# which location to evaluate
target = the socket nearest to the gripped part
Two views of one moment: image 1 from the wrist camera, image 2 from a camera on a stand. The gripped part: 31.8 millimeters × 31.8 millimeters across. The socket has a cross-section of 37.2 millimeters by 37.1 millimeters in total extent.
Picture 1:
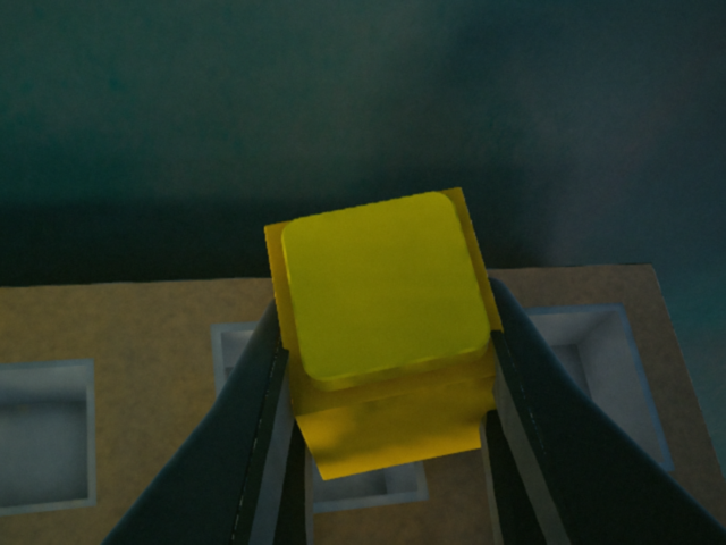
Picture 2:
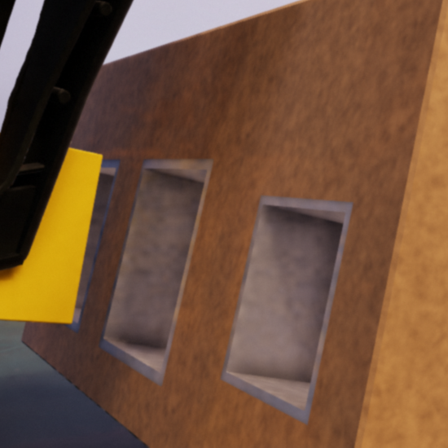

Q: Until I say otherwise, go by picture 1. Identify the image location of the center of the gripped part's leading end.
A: (391, 381)

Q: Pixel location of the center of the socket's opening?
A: (317, 410)

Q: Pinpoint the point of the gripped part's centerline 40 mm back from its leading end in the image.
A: (382, 290)

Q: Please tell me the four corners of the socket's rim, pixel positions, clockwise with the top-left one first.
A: (220, 332), (388, 323), (418, 490), (236, 511)

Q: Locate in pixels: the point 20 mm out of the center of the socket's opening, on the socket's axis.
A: (337, 378)

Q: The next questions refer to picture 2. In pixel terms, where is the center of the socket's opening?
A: (151, 260)

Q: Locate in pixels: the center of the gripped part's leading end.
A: (44, 231)

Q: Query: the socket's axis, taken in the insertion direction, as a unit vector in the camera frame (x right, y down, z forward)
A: [0.84, 0.25, 0.49]

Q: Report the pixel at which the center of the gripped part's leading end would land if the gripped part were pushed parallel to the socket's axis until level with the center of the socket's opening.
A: (136, 249)

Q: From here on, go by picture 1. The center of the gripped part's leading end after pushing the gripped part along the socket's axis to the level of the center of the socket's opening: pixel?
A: (367, 411)

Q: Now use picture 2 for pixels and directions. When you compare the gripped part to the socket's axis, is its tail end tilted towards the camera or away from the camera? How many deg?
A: towards, 16.8°

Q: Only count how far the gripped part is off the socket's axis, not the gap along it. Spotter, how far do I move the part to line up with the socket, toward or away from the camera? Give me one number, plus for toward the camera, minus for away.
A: +10 mm

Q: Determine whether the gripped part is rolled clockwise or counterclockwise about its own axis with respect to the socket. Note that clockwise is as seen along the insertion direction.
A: counterclockwise

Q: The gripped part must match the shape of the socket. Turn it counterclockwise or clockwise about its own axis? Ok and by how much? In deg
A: clockwise, 1.9°

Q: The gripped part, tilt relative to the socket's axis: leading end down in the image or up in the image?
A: up
